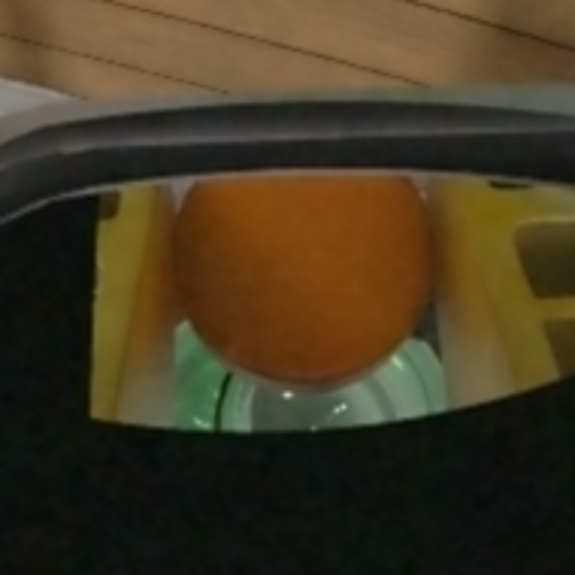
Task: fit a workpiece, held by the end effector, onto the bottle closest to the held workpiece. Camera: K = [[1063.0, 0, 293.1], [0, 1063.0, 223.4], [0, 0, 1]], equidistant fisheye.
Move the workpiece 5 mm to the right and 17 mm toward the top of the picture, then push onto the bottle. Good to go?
Not yet. That move goes the wrong way. Swing the workpiece's tail end 6 deg to the right and 2 deg toward the top of the picture, pivoting on its leading end. Shift the workpiece 5 mm to the right and 17 mm toward the bottom of the picture. Then guide it straight on.
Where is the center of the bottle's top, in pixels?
[339, 415]
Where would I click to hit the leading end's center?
[302, 270]
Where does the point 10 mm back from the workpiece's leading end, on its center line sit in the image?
[303, 253]
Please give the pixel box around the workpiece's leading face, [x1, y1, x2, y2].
[178, 152, 425, 394]
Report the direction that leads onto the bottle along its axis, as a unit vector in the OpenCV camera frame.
[-0.10, 0.27, 0.96]
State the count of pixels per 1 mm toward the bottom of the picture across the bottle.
8.2
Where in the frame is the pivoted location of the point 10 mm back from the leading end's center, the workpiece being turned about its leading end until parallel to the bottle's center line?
[312, 250]
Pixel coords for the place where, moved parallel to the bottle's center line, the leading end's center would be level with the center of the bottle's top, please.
[299, 277]
